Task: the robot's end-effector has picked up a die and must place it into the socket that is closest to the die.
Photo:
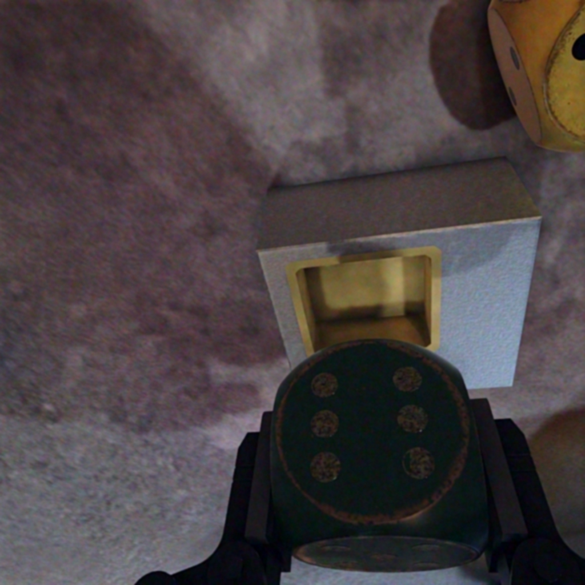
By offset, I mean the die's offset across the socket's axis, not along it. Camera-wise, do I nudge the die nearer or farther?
farther
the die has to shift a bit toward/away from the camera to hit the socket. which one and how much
away, 17 mm
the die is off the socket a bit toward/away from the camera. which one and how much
toward, 17 mm
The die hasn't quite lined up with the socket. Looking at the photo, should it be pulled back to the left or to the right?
It should be pulled back to the right.
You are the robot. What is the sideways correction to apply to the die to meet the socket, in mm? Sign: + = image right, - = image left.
+1 mm
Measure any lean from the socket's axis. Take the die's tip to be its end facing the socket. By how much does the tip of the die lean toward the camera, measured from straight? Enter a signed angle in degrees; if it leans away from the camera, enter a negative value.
10°
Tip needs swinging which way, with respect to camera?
Away from the camera.
